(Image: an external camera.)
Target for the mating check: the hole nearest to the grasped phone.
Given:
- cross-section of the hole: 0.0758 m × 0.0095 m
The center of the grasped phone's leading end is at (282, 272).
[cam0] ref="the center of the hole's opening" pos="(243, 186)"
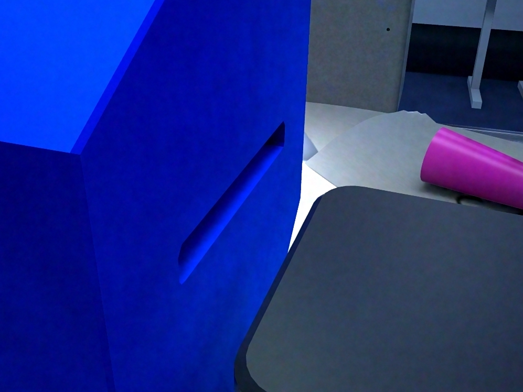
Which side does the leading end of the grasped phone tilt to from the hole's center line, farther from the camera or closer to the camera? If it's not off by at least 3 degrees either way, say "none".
none

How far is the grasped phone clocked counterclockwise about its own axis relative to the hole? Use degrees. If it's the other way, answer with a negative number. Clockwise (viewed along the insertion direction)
1

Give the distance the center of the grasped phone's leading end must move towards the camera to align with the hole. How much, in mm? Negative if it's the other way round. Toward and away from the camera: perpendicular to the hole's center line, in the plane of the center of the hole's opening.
-20.4

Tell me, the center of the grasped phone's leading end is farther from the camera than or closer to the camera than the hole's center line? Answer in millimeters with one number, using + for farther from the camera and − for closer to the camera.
-20.4

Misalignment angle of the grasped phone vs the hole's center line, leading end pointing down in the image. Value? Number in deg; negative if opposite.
-1

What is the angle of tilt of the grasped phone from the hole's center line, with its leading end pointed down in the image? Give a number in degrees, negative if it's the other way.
-1

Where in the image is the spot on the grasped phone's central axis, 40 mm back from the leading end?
(477, 317)

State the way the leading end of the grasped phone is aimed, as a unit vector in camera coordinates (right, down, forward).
[-0.95, -0.18, 0.25]

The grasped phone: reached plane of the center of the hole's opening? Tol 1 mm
no

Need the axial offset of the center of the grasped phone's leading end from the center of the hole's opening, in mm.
18.7 mm

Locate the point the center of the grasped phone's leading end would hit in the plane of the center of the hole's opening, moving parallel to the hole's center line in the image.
(201, 255)

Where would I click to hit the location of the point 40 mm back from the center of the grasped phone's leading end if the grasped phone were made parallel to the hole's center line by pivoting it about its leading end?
(478, 313)
